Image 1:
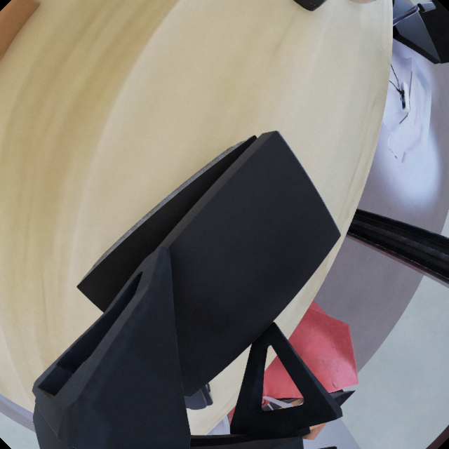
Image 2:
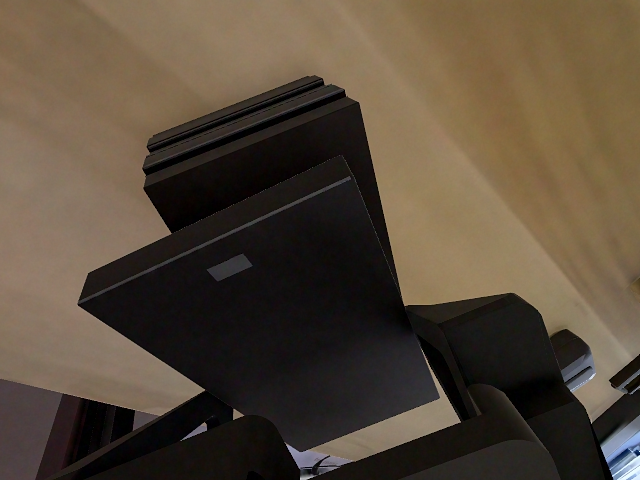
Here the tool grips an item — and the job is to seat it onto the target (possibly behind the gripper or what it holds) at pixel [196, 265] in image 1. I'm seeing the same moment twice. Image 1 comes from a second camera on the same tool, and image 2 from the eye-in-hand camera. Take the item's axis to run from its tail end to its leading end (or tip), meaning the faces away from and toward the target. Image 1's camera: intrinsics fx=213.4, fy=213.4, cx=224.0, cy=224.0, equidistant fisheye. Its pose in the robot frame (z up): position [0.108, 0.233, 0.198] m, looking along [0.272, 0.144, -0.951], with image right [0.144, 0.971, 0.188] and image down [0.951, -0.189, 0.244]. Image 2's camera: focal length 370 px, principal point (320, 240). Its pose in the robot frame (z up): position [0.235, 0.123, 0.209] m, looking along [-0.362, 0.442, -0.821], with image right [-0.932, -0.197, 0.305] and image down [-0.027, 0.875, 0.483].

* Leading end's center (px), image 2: (310, 340)
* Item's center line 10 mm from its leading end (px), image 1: (221, 300)
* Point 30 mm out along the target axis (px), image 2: (336, 336)
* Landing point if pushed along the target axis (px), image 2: (298, 308)

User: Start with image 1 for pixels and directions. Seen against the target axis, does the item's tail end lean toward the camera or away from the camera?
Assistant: Away

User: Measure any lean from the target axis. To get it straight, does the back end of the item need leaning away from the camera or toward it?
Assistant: Toward the camera
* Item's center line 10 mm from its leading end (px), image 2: (315, 359)
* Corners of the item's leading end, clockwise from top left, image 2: (87, 272), (341, 153), (430, 376), (296, 429)

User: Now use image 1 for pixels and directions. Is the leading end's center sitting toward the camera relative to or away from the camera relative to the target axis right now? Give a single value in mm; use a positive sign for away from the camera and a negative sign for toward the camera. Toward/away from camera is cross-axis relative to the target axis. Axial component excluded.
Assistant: +8.0

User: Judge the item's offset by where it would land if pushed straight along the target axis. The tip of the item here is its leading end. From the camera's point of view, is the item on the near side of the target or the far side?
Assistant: The far side.
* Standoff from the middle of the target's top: 22.4 mm
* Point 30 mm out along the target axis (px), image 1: (200, 289)
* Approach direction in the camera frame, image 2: [-0.31, -0.48, 0.82]

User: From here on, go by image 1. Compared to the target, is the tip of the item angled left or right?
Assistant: Left.

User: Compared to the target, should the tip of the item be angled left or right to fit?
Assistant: Right.
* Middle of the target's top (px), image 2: (316, 295)

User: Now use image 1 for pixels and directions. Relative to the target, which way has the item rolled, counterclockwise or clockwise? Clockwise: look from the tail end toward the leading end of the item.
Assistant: Counterclockwise
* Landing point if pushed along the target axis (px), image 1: (210, 273)

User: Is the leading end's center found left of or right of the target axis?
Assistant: Right

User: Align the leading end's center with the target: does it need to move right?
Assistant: No
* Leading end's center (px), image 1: (215, 290)
